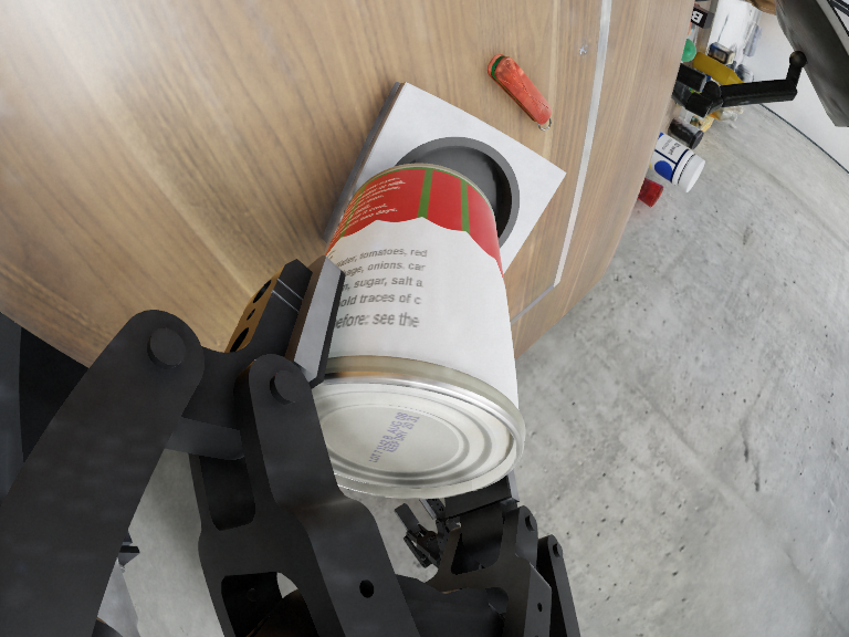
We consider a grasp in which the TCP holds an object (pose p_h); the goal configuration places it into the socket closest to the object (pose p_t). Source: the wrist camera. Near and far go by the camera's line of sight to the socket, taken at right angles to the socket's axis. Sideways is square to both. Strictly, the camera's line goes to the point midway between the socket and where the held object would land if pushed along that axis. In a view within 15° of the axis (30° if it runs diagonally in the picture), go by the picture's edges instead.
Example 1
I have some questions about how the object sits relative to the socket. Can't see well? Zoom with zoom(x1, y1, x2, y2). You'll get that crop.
zoom(200, 20, 700, 520)
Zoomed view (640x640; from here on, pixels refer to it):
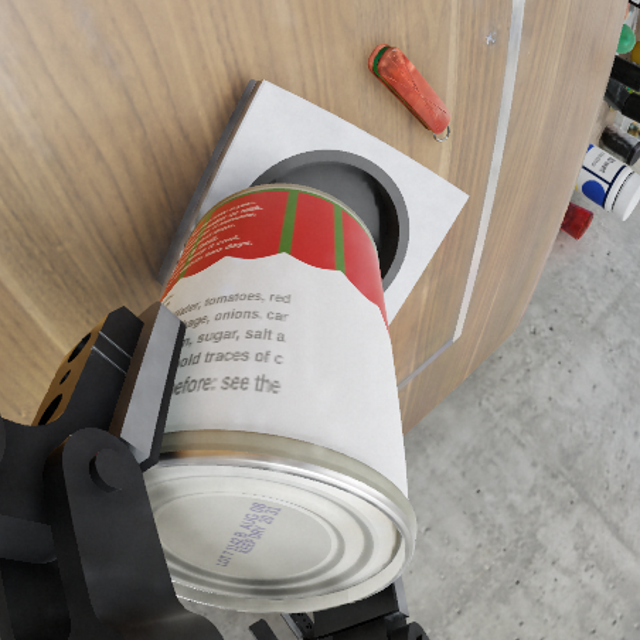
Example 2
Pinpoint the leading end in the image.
[281, 273]
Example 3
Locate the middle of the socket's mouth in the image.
[323, 240]
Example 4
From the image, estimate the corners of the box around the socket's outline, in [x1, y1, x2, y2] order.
[241, 161, 399, 313]
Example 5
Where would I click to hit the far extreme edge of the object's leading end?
[322, 343]
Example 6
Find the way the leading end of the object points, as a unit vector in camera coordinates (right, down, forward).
[0.07, -0.70, 0.71]
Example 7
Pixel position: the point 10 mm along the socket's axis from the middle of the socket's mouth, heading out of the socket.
[328, 248]
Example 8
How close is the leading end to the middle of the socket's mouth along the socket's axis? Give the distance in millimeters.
40.6 mm
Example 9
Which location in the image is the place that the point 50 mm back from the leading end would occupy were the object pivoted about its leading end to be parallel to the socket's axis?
[307, 346]
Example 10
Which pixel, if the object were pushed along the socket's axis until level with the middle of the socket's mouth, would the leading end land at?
[268, 238]
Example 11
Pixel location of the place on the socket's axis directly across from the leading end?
[347, 275]
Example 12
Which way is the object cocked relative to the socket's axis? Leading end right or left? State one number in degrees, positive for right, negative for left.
15
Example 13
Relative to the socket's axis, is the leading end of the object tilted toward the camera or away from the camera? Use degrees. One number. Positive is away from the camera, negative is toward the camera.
-4
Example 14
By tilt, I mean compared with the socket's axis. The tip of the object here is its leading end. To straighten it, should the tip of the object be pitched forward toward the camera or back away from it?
The tip should be pitched back away from the camera.
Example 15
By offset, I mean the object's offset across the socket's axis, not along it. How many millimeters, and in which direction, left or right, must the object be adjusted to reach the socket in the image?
19.8 mm, right
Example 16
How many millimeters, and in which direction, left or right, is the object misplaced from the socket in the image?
19.8 mm, left
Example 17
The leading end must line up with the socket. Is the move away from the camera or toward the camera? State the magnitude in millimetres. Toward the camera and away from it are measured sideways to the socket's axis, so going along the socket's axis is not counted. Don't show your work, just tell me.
away, 12.2 mm
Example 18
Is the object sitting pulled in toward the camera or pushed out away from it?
Pulled in toward the camera, 12.2 mm.
